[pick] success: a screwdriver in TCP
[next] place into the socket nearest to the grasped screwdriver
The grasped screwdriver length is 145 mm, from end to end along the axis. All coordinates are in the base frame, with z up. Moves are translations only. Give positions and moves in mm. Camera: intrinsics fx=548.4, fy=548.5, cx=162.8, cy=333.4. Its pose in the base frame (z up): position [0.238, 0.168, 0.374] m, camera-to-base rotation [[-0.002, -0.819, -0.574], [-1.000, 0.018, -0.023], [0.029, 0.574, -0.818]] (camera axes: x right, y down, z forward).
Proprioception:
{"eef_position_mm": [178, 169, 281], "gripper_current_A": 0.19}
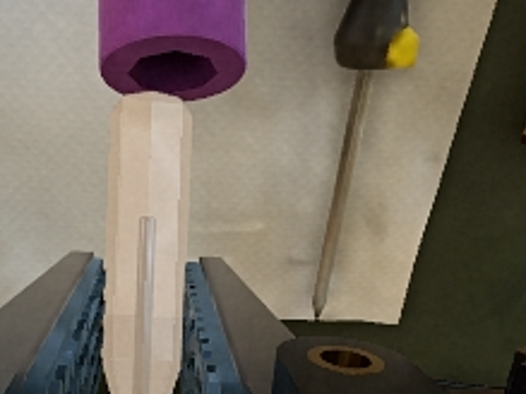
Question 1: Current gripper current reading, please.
0.19 A

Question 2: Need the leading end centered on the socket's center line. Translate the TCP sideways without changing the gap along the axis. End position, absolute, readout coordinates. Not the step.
[177, 165, 279]
